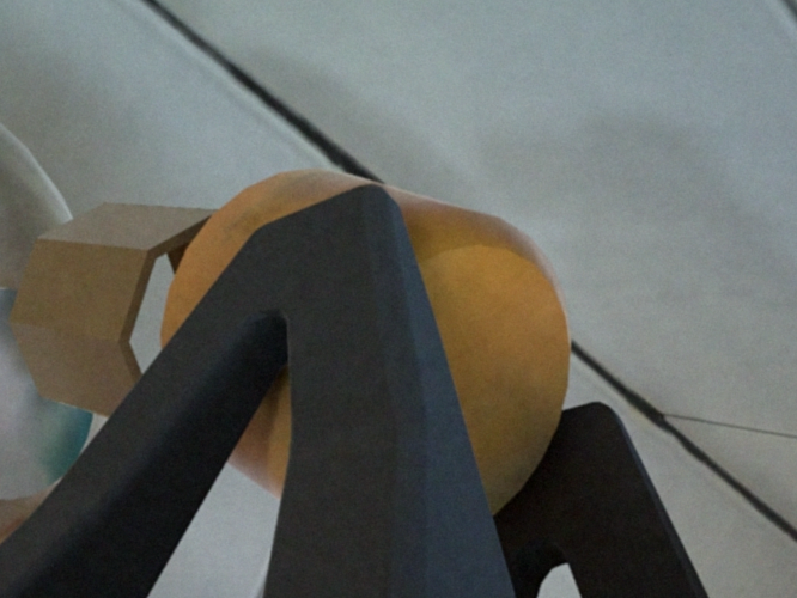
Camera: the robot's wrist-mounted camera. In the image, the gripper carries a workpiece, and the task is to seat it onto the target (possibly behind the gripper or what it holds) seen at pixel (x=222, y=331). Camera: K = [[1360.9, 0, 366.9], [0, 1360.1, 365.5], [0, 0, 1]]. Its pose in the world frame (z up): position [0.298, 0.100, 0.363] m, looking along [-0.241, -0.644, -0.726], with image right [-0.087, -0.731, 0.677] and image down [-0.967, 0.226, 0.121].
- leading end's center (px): x=298, y=323
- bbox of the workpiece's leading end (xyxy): [159, 167, 421, 469]
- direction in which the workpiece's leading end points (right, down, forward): [-0.57, -0.30, 0.76]
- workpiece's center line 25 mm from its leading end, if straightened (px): x=467, y=349
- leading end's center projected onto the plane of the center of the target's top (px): x=206, y=309
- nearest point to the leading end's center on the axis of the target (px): x=314, y=347
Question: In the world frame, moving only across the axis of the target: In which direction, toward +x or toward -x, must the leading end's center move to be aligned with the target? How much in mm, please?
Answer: -x, 3.1 mm
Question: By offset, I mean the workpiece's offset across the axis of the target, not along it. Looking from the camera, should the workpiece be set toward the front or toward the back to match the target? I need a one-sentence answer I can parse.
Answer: It should be set toward the back.
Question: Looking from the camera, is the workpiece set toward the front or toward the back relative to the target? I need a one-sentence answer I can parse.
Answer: It is set toward the front.
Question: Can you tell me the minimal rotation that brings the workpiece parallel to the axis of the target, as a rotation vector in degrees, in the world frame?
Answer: [8, 9, 0]
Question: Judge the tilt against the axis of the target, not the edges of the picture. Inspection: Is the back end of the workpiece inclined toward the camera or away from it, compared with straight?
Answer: The back end is inclined 4.7° toward the camera.
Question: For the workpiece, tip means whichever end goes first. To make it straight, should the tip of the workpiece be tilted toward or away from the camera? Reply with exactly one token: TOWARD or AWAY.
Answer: TOWARD
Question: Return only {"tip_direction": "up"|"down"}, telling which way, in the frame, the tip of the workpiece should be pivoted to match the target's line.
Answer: {"tip_direction": "down"}
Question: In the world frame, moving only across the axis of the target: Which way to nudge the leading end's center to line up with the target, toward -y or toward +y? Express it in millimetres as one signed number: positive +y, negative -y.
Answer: -1.9
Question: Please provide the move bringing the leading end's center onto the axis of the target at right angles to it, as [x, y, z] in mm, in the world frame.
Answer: [-3.1, -1.9, 0.0]
